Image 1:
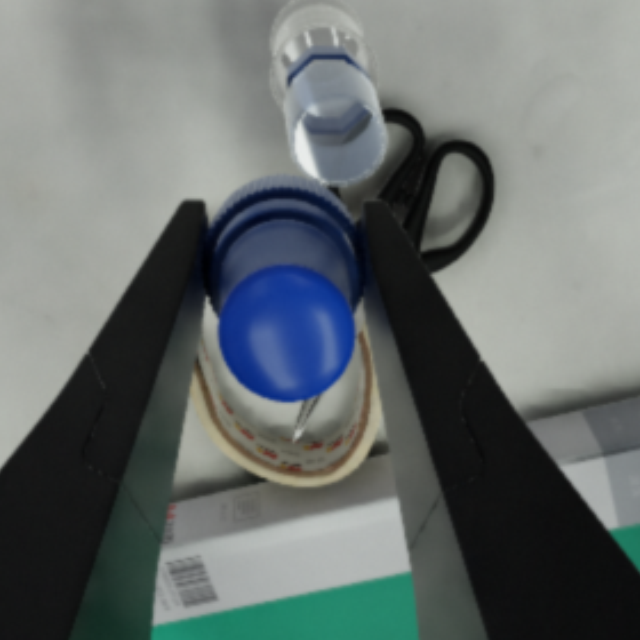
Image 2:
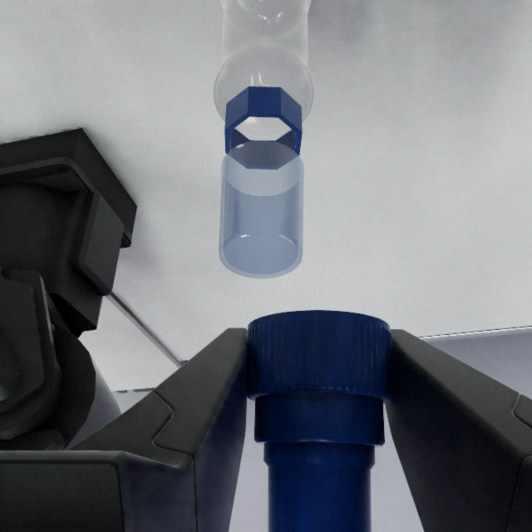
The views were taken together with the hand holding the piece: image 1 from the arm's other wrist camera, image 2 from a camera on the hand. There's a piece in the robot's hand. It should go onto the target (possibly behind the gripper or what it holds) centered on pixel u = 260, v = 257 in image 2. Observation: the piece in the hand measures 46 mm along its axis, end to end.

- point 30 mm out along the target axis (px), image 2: (258, 375)
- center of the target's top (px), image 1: (338, 142)
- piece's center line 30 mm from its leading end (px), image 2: (319, 492)
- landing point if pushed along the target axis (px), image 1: (283, 197)
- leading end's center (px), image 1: (282, 250)
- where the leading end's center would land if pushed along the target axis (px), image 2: (313, 227)
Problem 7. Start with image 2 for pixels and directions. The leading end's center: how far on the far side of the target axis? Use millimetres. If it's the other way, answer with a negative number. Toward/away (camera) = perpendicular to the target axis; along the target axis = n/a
-11.8
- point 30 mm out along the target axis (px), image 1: (350, 197)
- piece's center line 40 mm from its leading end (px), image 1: (285, 322)
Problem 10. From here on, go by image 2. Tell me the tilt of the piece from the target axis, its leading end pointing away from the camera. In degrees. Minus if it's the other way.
-12
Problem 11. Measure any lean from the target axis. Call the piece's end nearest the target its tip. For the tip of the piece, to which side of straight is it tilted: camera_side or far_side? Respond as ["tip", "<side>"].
["tip", "camera_side"]
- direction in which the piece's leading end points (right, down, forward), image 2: [0.03, -0.94, 0.35]
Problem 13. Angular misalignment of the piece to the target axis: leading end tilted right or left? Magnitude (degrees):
right, 1°
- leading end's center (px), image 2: (317, 328)
